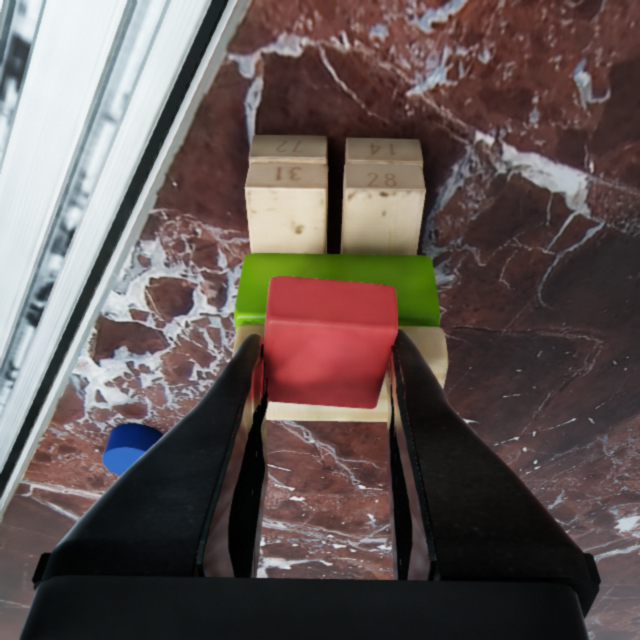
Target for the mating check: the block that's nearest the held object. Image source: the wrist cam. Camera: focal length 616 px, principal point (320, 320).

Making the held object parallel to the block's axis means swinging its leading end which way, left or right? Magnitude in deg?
0°
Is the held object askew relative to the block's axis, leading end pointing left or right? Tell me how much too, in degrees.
0°
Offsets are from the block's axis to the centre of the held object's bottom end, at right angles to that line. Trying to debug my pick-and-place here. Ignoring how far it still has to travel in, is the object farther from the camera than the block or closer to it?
Closer
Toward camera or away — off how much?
30.0 mm toward the camera.
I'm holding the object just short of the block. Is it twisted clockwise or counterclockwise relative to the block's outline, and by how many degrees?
Clockwise, 6 degrees.
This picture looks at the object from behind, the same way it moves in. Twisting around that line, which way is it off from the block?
Clockwise.
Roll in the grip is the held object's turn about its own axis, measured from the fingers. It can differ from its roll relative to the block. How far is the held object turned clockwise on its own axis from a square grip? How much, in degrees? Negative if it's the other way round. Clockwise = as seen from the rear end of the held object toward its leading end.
7
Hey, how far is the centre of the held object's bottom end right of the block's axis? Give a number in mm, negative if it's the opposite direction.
-3.7
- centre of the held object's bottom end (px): (326, 323)
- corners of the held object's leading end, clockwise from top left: (270, 272), (396, 284), (375, 366), (265, 357)
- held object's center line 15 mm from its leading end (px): (325, 368)
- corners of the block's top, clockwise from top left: (230, 360), (450, 362), (437, 424), (241, 422)
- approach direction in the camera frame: [0.02, -0.71, 0.71]
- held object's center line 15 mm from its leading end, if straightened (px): (325, 368)
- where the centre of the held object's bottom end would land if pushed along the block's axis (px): (326, 321)
